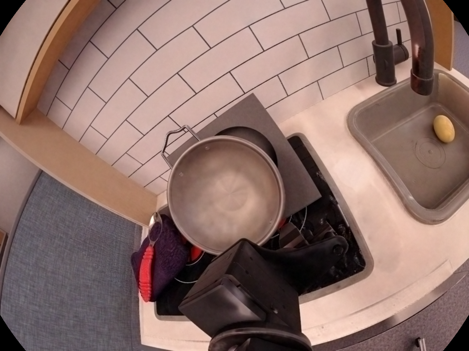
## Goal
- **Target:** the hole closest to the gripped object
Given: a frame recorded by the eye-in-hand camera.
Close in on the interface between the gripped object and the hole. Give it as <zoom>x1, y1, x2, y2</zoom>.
<zoom>100, 70, 340, 310</zoom>
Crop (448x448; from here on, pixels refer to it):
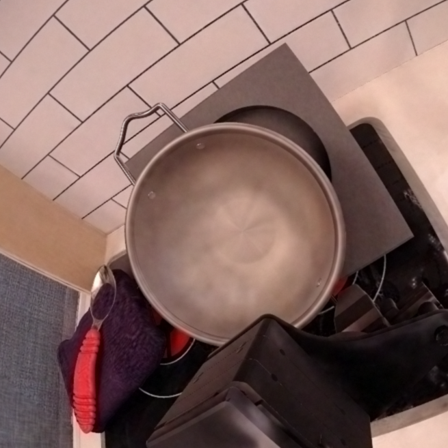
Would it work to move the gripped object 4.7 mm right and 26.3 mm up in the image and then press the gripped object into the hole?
Yes. It's already straight, so go ahead.
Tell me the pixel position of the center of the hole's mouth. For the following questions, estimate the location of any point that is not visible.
(256, 178)
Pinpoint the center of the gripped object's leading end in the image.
(242, 230)
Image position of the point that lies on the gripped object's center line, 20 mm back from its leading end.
(231, 237)
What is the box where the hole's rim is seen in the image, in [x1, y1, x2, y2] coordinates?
[189, 105, 331, 250]
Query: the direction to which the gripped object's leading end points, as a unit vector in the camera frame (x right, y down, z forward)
[0.22, -0.05, 0.97]
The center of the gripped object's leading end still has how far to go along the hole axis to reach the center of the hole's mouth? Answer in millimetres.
Can't tell exactly when looking along the axis: about 4 to 23 mm. A side view would settle it.
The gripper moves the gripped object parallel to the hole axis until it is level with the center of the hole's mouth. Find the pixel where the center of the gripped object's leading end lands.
(248, 227)
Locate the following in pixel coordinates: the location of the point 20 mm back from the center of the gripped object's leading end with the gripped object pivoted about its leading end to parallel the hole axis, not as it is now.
(230, 237)
